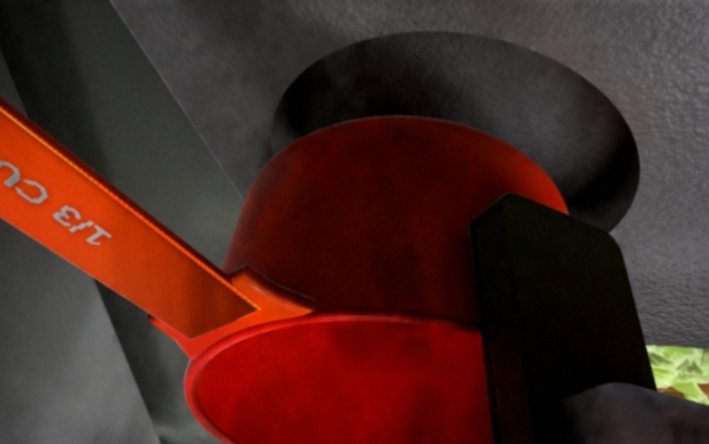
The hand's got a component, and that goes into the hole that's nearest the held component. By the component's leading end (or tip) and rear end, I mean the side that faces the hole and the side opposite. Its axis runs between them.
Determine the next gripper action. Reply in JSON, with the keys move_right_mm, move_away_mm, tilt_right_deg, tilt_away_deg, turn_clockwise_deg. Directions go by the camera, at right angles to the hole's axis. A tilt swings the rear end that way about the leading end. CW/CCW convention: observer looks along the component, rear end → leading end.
{"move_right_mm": 5.6, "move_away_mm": -12.8, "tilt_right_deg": -6, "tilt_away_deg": 5, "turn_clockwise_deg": 0}

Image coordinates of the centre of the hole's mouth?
(444, 177)

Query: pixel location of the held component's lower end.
(403, 230)

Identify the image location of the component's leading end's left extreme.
(248, 213)

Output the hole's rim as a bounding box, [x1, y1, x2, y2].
[271, 32, 640, 274]

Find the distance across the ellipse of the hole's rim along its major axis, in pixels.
371 px

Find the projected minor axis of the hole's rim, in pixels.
238 px

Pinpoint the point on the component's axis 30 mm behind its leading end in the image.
(393, 371)

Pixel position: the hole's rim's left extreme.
(271, 145)

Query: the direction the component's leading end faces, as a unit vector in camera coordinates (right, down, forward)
[0.11, -0.77, 0.63]

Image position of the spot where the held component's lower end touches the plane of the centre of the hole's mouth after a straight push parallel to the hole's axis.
(406, 213)

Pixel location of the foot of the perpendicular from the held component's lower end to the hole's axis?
(441, 196)

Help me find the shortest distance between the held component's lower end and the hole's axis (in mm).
14.0 mm
